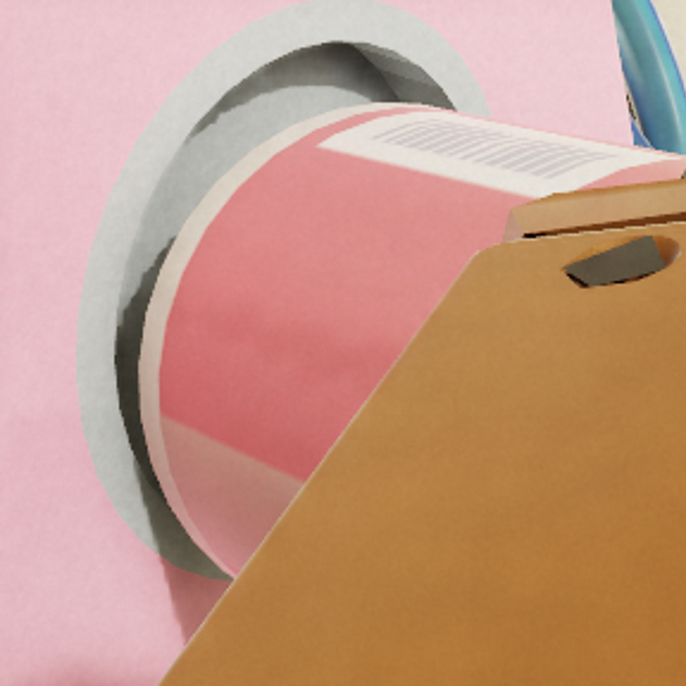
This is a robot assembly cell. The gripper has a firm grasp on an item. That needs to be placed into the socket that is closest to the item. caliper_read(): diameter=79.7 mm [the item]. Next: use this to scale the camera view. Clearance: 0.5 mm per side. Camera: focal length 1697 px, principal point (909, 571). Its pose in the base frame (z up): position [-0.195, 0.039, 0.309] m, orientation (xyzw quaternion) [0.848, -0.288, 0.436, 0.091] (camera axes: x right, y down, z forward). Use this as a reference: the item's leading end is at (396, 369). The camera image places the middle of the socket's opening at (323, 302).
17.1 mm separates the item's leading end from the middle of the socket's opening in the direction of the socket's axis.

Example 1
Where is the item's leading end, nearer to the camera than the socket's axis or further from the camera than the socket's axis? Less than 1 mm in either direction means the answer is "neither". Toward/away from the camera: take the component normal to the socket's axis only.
neither
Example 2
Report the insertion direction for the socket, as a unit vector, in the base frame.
[0.00, 0.51, -0.86]
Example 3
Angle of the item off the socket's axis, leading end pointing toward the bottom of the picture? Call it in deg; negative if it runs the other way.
0
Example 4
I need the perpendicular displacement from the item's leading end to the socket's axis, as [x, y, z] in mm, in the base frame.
[4.0, 3.6, 2.1]
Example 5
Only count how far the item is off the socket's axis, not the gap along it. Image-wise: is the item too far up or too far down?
Too far down
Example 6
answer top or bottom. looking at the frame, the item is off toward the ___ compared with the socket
bottom
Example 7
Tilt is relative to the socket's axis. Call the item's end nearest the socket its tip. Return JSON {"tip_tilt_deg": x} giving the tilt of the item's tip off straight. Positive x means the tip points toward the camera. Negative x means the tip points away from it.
{"tip_tilt_deg": -20}
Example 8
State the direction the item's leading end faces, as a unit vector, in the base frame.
[0.25, 0.28, -0.93]
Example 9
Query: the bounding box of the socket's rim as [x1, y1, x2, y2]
[114, 41, 485, 542]
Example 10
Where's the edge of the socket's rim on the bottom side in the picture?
(235, 542)
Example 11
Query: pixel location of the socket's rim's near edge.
(136, 229)
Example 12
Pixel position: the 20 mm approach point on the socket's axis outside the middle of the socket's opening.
(425, 339)
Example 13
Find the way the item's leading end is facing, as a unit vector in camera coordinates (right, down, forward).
[-0.74, -0.28, 0.62]
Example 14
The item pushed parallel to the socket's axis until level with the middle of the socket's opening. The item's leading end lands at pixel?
(310, 336)
